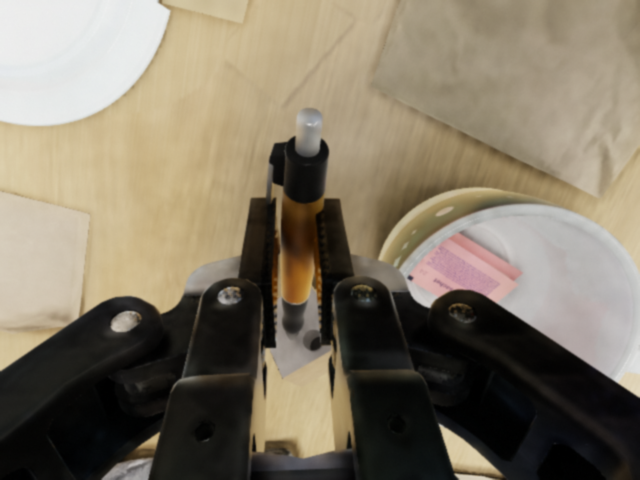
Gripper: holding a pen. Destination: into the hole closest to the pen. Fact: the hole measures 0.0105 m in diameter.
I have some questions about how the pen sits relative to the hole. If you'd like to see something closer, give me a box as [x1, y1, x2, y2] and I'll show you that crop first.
[240, 280, 350, 390]
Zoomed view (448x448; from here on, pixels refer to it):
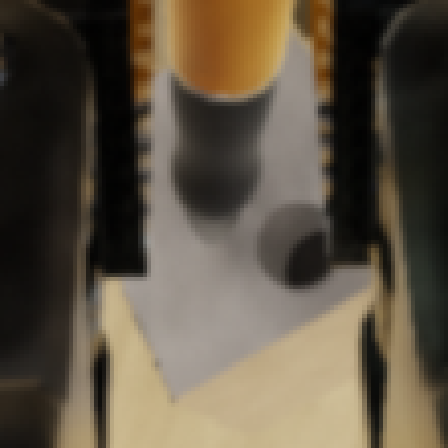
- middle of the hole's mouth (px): (297, 244)
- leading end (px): (210, 236)
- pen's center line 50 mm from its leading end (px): (225, 58)
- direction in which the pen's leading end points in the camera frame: [-0.08, 0.54, 0.84]
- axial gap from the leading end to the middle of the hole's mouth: 4.1 mm
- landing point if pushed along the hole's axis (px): (218, 242)
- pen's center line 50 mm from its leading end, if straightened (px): (79, 130)
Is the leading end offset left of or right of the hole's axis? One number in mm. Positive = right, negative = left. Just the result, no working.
-9.9
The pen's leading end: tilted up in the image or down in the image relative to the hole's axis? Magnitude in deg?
down, 8°
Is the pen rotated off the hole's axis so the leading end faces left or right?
left
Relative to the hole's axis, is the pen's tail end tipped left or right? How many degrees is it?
right, 16°
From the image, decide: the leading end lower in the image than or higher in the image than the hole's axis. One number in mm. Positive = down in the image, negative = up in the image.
-0.6
